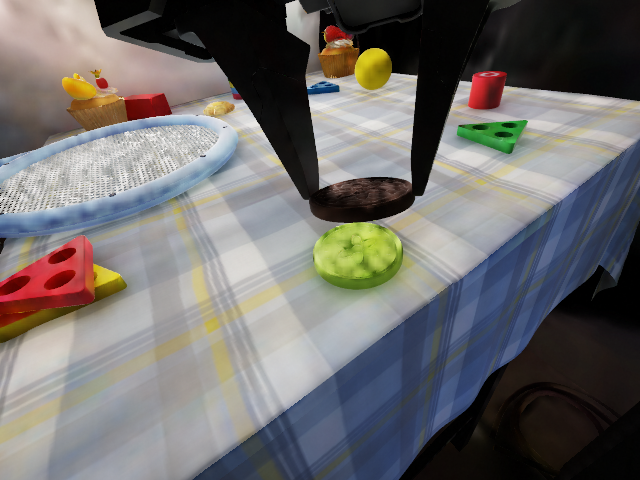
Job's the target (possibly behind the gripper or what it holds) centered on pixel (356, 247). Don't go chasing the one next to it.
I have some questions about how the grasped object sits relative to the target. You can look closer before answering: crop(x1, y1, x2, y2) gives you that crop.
crop(270, 140, 440, 310)
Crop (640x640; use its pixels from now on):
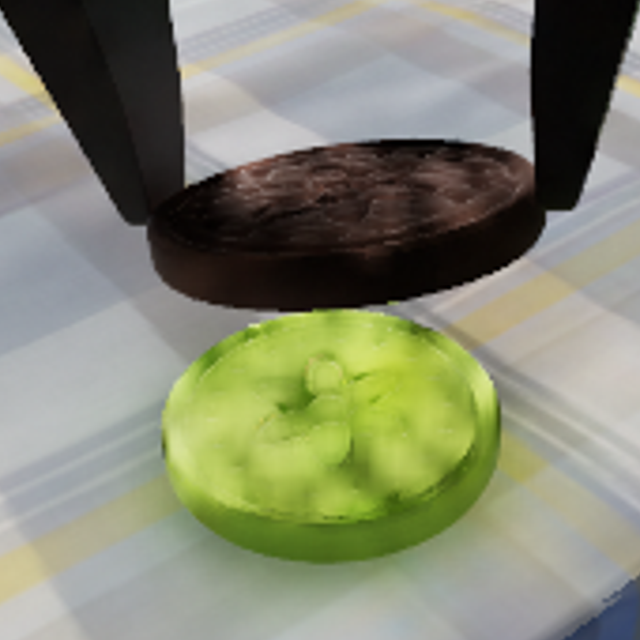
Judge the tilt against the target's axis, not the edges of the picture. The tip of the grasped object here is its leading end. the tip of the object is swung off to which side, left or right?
right
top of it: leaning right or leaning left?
left
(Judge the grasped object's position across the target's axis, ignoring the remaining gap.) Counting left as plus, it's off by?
-2.7 mm
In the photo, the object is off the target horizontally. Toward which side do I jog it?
The left side
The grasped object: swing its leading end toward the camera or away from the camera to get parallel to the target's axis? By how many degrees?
Away, 12 deg
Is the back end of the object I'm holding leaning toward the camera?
No.
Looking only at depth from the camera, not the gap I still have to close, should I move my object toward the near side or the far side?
Toward the far side.
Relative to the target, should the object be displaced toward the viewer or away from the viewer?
Away from the viewer
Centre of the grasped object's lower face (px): (342, 244)
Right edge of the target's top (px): (502, 398)
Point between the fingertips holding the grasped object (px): (328, 215)
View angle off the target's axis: 50 deg
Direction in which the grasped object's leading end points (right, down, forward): [0.17, 0.89, 0.43]
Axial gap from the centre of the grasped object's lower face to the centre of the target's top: 25.8 mm
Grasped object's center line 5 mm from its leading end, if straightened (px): (341, 205)
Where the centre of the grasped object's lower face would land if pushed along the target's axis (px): (348, 417)
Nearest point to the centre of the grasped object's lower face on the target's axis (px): (318, 233)
